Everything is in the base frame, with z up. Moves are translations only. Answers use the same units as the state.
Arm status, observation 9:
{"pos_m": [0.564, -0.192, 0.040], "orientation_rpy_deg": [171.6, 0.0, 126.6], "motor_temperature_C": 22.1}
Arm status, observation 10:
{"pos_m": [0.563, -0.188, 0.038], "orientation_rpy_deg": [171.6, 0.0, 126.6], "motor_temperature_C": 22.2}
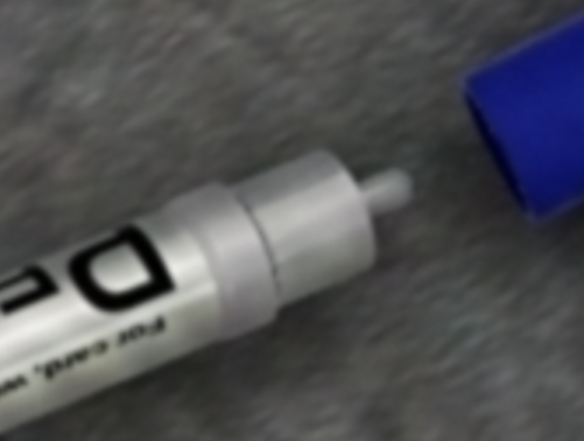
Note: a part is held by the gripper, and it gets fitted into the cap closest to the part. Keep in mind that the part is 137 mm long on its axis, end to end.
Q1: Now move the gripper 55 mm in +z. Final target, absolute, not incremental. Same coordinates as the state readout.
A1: [0.563, -0.188, 0.093]

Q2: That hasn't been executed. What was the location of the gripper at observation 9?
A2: [0.564, -0.192, 0.040]

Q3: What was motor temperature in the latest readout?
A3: 22.2 C
